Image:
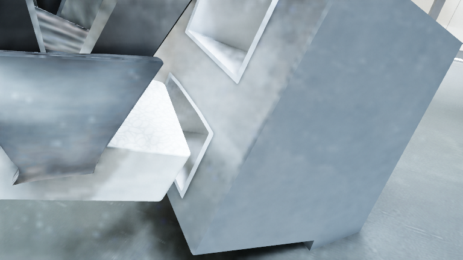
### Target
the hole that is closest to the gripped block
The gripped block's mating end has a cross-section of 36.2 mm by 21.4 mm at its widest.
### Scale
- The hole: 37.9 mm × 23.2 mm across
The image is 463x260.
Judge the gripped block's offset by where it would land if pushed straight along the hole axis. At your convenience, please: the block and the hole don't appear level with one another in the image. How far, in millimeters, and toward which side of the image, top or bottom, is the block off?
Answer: Toward the bottom, 3.9 mm
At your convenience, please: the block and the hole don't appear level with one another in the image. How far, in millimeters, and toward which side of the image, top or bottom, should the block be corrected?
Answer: Toward the top, 3.9 mm
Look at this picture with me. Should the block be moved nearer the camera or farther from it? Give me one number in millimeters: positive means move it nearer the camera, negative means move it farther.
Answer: -1.8 mm
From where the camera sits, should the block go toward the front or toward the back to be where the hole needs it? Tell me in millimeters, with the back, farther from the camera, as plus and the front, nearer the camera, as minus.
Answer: +1.8 mm
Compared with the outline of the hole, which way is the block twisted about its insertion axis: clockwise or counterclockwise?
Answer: It's twisted clockwise.
